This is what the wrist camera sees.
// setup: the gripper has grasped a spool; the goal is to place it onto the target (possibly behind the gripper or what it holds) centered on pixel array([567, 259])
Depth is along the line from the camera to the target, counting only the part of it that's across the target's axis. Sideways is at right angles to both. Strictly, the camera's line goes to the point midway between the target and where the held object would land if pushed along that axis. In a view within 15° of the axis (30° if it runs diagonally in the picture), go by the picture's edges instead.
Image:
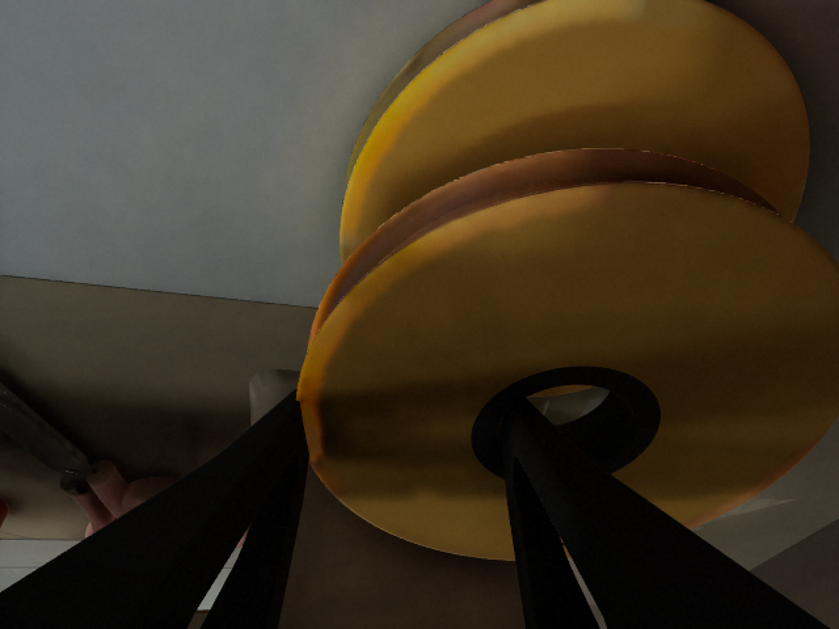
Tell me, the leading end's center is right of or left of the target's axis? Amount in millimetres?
Left, 16.2 mm

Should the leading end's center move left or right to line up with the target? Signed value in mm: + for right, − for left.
16.2

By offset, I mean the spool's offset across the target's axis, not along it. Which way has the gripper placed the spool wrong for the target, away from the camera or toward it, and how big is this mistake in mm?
Away from the camera, 12.7 mm.

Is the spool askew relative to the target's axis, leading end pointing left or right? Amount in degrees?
Right, 1°

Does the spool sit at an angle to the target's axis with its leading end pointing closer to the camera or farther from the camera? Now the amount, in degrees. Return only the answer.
Farther, 7°

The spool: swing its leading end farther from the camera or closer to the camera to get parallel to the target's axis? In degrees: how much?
Closer, 7°

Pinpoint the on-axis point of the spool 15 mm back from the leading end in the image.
(563, 431)

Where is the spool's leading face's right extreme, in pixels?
(815, 297)

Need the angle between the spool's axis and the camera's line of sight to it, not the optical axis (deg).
48°

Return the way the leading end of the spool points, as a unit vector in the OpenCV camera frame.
[-0.01, -0.61, 0.79]

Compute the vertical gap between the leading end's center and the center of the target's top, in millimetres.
27.4 mm

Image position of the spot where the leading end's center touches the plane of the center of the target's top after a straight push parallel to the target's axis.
(524, 311)

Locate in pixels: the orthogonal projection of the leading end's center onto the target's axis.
(602, 330)
